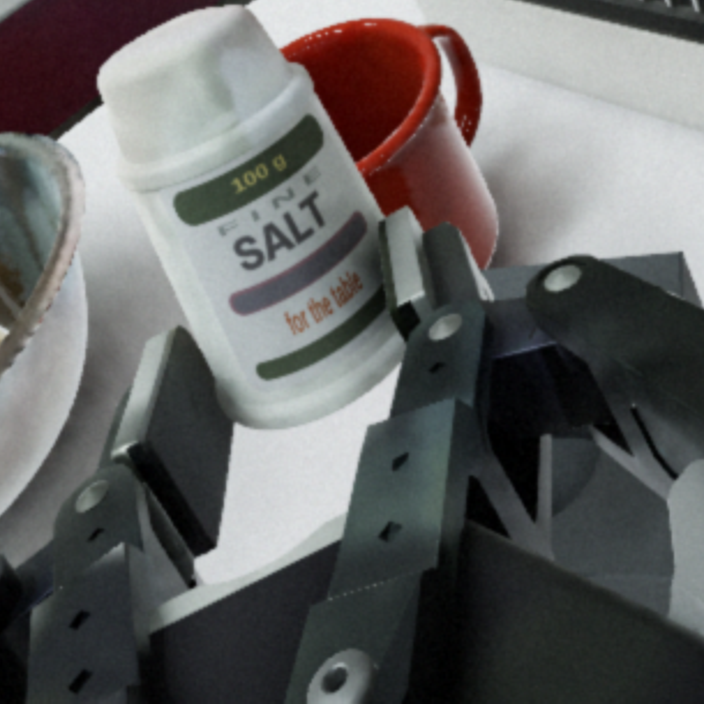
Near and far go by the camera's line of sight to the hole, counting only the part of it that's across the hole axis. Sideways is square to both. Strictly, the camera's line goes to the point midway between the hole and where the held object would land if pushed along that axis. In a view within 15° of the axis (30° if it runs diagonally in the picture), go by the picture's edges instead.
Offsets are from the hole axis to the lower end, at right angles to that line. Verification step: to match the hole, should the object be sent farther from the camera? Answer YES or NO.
YES
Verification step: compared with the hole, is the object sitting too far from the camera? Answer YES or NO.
NO
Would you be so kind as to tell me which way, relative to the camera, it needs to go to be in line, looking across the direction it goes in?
Away from the camera
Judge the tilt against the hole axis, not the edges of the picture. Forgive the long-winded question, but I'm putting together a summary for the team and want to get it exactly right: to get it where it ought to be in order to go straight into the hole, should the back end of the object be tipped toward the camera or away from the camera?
Toward
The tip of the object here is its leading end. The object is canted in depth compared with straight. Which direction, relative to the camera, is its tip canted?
Toward the camera
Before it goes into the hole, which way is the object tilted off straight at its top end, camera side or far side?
Far side
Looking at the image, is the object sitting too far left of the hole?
Yes
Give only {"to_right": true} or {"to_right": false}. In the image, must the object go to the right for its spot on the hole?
{"to_right": true}
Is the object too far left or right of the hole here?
left
